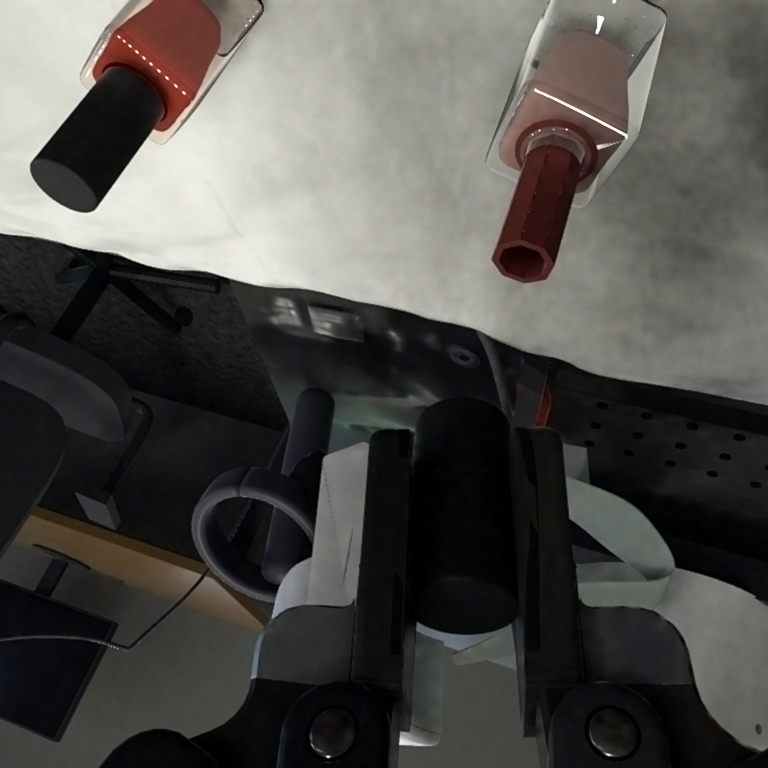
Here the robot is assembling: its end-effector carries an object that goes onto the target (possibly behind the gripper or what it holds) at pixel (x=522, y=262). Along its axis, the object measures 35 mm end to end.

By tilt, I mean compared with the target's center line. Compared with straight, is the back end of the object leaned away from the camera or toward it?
Toward the camera
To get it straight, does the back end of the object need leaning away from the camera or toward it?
Away from the camera
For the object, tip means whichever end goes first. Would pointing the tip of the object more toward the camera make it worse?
No
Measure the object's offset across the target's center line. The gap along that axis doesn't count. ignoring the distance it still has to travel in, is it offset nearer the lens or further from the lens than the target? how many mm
further from the lens, 2.5 mm
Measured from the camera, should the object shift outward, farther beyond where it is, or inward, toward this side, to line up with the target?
Inward
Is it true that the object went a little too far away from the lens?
Yes
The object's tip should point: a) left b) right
b
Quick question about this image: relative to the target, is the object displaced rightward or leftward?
It's displaced leftward.
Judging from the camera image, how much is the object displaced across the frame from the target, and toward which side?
1.4 mm toward the left
